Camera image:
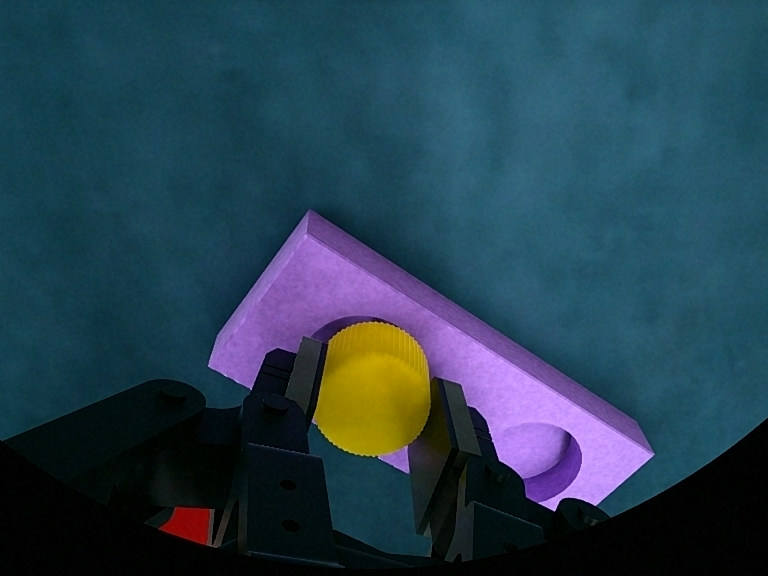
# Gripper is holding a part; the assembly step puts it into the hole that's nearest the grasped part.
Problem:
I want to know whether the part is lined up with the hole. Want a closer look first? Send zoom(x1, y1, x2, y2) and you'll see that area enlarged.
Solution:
zoom(210, 220, 510, 520)
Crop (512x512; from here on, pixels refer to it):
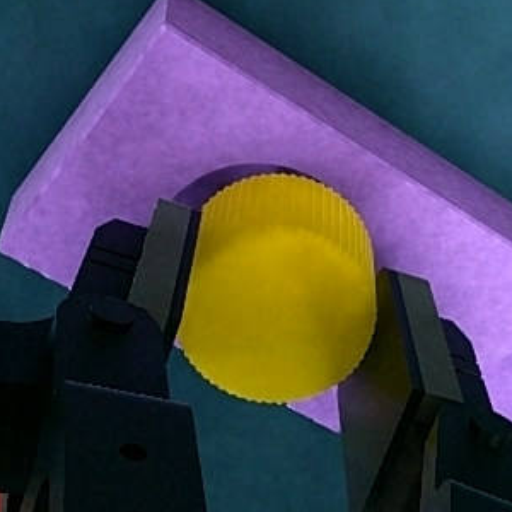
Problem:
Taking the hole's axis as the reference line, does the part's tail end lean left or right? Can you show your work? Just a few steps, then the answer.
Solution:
Leading end at [278, 259]
10 mm back along its center line: [276, 290]
If it were straight, that would be at [280, 298]
The difference has a component of 3.9 px left
At about 6.75 px/mm, that's 3.9 / 6.75 = 0.6 mm
Its tail end leans asin(0.6 / 10) = 3° that way, so its leading end points right
Answer: left
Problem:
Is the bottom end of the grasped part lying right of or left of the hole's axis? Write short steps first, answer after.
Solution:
Leading end at [278, 259], hole at [255, 251]
Gap along the axis ≈ 3.1 mm
Pushed straight in, it lands at [277, 248]
Its miss has a component of 22.3 px right
Scale that way ≈ 6.32 px/mm
Offset = 22.3 / 6.32 = 3.5 mm
Answer: right
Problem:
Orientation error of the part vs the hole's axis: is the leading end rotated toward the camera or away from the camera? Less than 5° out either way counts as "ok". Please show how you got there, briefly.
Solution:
Leading end at [278, 259]
10 mm back along its center line: [276, 290]
If it were straight, that would be at [280, 298]
The difference has a component of 7.7 px toward the camera
At about 5.48 px/mm, that's 7.7 / 5.48 = 1.4 mm
Its tail end leans asin(1.4 / 10) = 8° that way, so its leading end points away from the camera
Answer: away
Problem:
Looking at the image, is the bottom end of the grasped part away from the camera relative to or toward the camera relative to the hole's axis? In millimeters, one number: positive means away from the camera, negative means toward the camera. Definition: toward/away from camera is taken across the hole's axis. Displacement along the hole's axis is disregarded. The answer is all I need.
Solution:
-0.5
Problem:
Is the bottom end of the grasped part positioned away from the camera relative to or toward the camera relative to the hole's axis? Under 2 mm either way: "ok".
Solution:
ok
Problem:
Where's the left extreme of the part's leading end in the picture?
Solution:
[183, 260]
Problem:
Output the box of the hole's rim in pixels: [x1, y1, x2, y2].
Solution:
[152, 163, 357, 333]
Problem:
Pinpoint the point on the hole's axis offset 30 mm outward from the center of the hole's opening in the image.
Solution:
[258, 377]
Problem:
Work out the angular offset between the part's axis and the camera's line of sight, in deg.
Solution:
27°
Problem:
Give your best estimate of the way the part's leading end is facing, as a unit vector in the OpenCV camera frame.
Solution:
[0.02, -0.34, 0.94]
